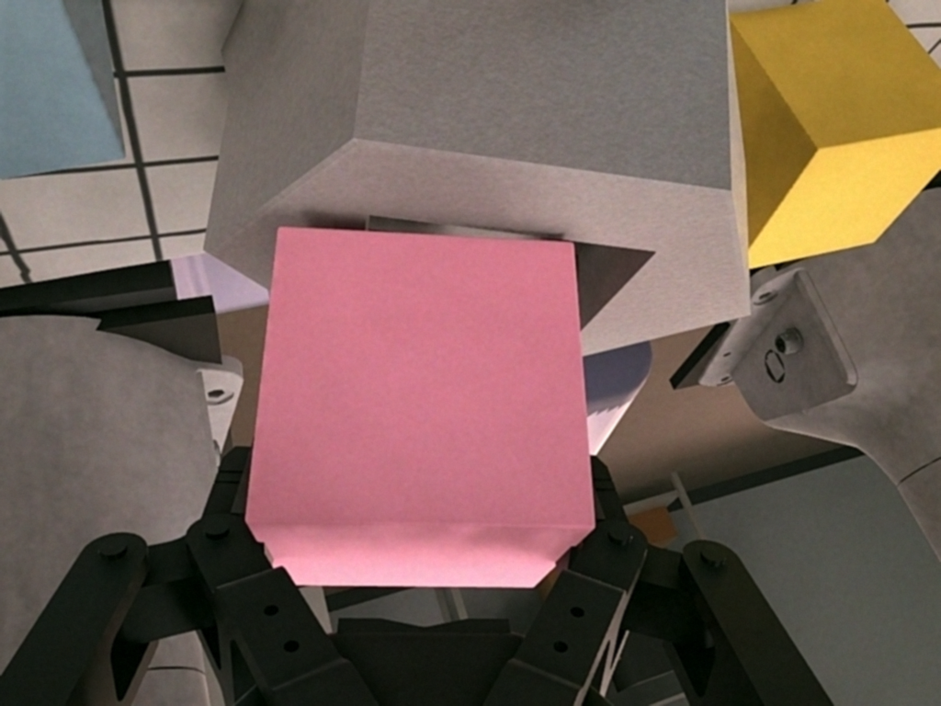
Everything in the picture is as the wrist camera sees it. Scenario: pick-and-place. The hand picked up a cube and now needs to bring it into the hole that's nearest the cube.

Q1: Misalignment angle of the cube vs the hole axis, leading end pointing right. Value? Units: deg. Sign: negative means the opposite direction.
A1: -4
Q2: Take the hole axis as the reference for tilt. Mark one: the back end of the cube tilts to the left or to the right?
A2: right
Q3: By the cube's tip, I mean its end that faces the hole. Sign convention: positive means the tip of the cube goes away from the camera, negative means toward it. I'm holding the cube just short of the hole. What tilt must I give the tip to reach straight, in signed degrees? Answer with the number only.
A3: -9
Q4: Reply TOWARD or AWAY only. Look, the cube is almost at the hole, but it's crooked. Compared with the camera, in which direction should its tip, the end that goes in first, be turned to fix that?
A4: TOWARD
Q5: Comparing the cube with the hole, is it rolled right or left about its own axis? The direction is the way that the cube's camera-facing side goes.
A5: Left
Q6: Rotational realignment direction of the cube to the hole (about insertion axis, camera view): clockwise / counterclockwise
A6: clockwise
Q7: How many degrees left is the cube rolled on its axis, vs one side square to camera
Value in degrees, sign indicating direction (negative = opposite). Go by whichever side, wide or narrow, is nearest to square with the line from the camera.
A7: -2
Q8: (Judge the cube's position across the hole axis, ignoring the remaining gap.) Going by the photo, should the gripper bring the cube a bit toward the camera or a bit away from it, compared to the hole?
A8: A bit away from the camera, 7.4 mm.
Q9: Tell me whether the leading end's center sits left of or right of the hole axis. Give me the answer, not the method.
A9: Left
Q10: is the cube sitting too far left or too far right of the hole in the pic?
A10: too far left
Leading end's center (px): [421, 305]
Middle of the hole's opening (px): [488, 285]
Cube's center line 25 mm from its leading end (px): [419, 388]
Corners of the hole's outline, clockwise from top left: [366, 214], [657, 251], [575, 336], [359, 312]
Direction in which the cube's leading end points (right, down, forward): [-0.01, -0.90, 0.43]
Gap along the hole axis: 10.1 mm
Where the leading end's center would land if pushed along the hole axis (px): [423, 271]
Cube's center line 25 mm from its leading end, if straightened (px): [413, 393]
